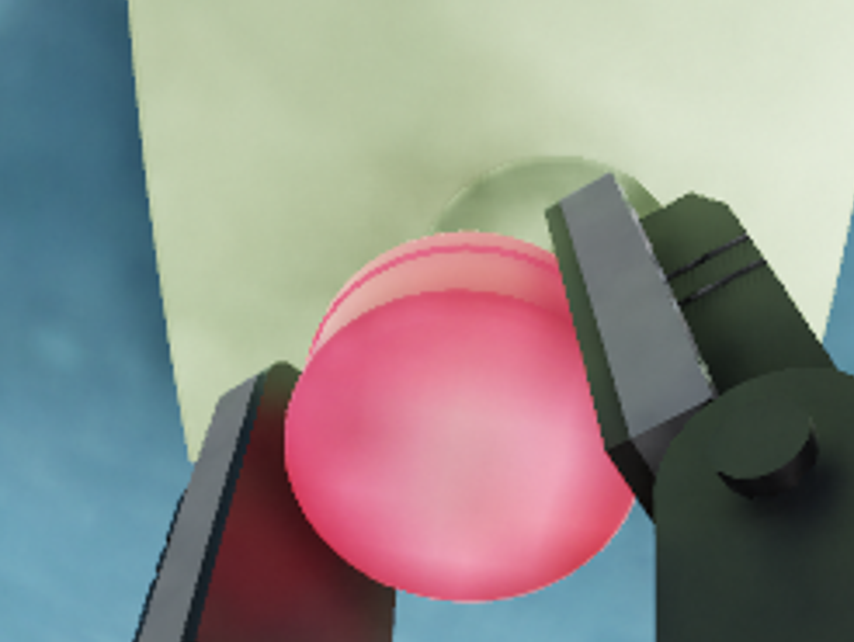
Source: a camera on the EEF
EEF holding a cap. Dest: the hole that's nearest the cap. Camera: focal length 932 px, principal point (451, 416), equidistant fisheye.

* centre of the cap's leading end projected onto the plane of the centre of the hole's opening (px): (464, 265)
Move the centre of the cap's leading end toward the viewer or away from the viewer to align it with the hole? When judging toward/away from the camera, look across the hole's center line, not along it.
away
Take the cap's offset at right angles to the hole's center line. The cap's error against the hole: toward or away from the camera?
Toward
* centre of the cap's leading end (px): (470, 384)
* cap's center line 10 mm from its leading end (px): (464, 438)
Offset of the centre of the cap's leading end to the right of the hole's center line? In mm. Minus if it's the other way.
-10.1
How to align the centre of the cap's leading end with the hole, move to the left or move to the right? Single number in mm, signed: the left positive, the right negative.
-10.1
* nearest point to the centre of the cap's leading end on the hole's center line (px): (579, 404)
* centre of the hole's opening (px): (552, 282)
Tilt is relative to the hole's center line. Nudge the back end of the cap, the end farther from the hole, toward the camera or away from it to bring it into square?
Away from it
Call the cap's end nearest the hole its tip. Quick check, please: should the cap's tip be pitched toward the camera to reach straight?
Yes
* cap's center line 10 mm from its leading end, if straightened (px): (473, 448)
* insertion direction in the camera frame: [-0.01, -0.57, 0.82]
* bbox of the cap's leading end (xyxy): [312, 230, 631, 517]
